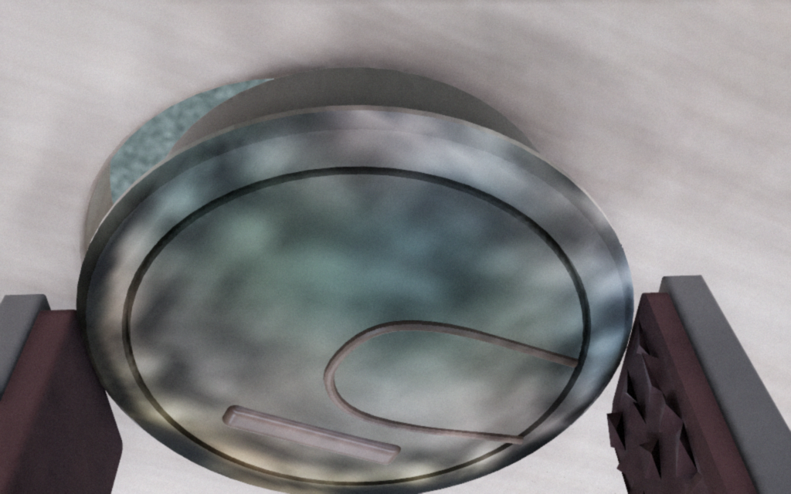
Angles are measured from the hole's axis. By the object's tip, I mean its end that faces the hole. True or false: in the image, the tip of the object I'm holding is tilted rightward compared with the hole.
True
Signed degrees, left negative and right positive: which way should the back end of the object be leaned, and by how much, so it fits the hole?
+3°
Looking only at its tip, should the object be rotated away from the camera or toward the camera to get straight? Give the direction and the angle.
Away from the camera, 6°
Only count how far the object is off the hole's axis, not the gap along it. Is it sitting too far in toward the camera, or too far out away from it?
Too far in toward the camera
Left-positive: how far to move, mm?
7.1 mm
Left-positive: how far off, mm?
-7.1 mm
